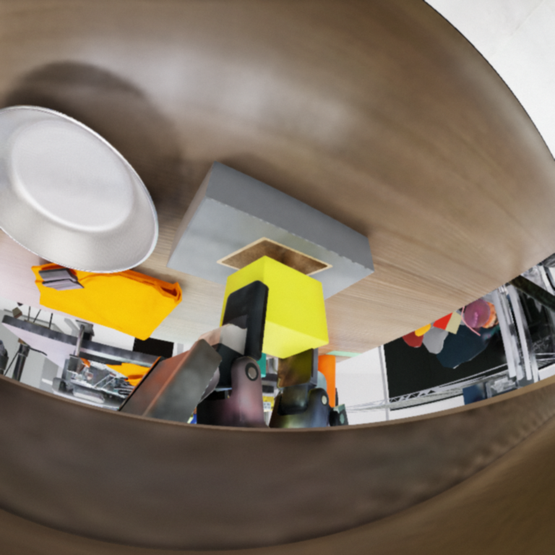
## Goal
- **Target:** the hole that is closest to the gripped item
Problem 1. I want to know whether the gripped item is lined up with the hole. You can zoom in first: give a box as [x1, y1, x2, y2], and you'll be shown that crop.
[200, 190, 380, 370]
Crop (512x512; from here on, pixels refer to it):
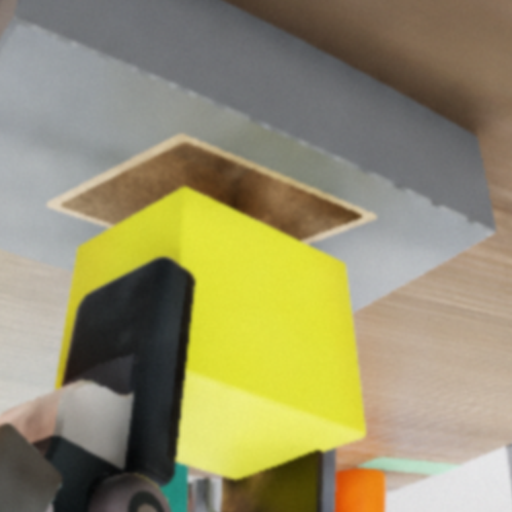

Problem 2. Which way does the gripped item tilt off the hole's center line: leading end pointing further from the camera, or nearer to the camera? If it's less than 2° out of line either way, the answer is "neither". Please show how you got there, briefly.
If it were straight, the gripped item would be seen about 60° from end-on
It's seen about 48° from end-on
Its tail end leans 60 - 48 = 12° nearer to the camera, so its leading end points further from the camera
=> Further

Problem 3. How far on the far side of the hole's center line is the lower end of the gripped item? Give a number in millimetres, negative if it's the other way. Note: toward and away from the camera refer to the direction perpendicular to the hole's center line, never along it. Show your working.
Leading end at (212, 255), hole at (212, 210)
Gap along the axis ≈ 9.0 mm
Pushed straight in, it lands at (213, 217)
Its miss has a component of 6.5 px further from the camera
Scale that way ≈ 2.67 px/mm
Offset = 6.5 / 2.67 = 2.4 mm
=> 2.4
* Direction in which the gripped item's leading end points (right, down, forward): [0.01, -0.73, 0.68]
